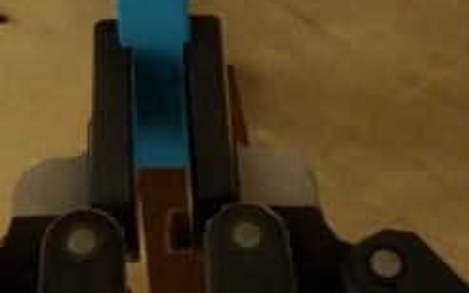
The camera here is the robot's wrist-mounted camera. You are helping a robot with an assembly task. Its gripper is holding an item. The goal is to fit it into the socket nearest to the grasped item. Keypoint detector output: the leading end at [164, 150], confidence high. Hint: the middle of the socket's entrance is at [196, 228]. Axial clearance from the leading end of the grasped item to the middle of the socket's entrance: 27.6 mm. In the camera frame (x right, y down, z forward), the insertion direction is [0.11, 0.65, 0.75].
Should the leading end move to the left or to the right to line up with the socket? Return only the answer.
Right
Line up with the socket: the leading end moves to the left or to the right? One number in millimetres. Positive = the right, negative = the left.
5.0
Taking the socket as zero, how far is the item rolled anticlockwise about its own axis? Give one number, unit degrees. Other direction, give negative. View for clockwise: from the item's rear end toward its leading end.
-6
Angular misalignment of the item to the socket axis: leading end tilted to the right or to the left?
Left
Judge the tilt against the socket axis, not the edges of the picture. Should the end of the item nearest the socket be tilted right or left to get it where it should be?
right
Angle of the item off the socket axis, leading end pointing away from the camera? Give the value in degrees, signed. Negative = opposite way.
-1
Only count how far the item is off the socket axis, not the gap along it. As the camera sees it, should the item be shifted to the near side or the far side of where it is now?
the near side
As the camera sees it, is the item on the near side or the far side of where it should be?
the far side
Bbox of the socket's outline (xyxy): [168, 207, 227, 250]
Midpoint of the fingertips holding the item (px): [158, 48]
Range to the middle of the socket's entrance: 20.3 cm
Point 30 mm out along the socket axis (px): [190, 152]
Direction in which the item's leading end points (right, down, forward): [0.08, 0.67, 0.74]
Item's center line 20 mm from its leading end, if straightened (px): [157, 89]
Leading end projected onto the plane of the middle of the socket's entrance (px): [173, 219]
